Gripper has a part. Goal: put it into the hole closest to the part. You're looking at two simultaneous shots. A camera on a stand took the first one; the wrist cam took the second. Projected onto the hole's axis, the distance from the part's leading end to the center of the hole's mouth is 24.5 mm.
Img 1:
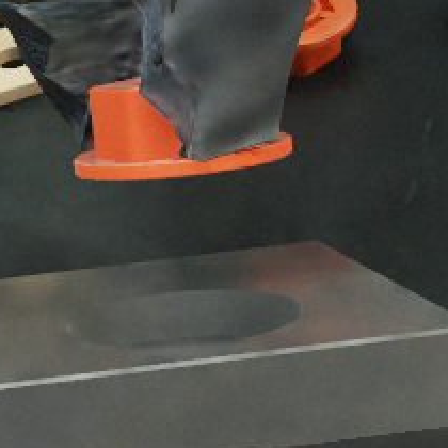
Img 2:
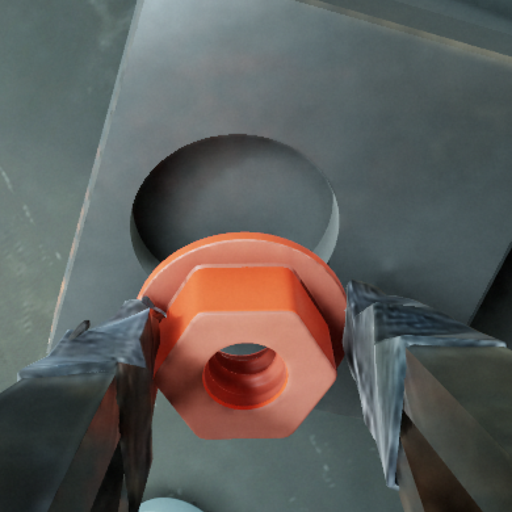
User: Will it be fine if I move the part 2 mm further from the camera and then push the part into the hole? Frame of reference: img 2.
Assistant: Not yet. That move goes the wrong way. Shift the part 2 mm nearer to the camera. Then push it straight in.
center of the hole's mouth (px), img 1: (183, 316)
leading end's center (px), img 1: (182, 163)
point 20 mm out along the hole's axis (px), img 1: (171, 194)
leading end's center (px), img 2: (241, 322)
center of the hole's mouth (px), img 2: (234, 228)
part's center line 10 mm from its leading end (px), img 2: (244, 362)
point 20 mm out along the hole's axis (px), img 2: (240, 293)
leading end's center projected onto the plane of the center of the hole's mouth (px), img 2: (234, 239)
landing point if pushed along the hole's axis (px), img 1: (197, 313)
